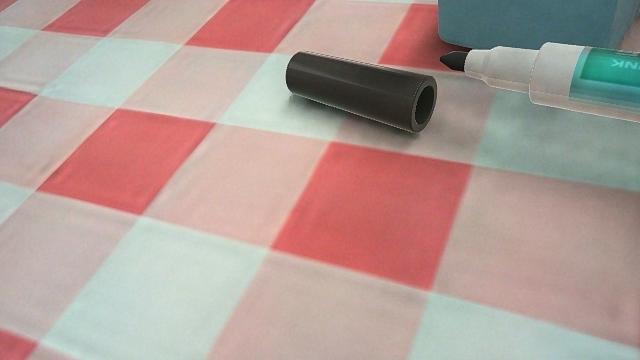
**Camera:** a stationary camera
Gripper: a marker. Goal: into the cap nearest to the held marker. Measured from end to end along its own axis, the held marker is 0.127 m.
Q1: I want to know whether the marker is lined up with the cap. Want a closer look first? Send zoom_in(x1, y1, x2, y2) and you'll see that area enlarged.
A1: zoom_in(380, 0, 590, 210)
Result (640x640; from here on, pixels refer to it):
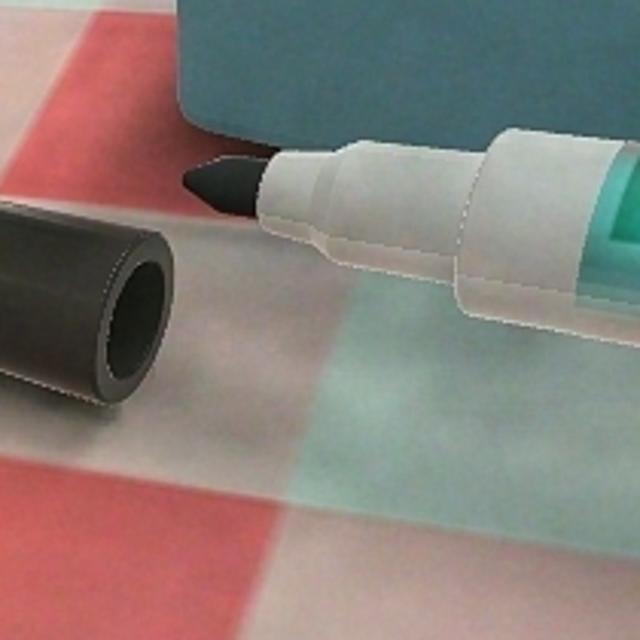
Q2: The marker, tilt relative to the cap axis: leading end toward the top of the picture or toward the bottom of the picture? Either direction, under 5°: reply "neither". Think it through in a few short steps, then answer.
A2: Leading end at (184, 178)
30 mm back along its center line: (532, 229)
If it were straight, that would be at (528, 252)
The difference has a component of 23.0 px toward the top of the picture
At about 13.04 px/mm, that's 23.0 / 13.04 = 1.8 mm
Its back end leans asin(1.8 / 30) = 3° that way, so its leading end points toward the bottom of the picture
=> neither
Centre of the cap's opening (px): (136, 320)
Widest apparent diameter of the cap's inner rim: 122 px
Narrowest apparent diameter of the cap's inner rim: 46 px
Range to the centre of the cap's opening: 15.4 cm
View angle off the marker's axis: 67°
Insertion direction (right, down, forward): [-0.81, -0.31, 0.50]
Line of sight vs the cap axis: 68°
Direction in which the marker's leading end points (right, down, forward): [-0.80, -0.26, 0.54]
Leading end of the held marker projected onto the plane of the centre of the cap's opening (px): (178, 176)
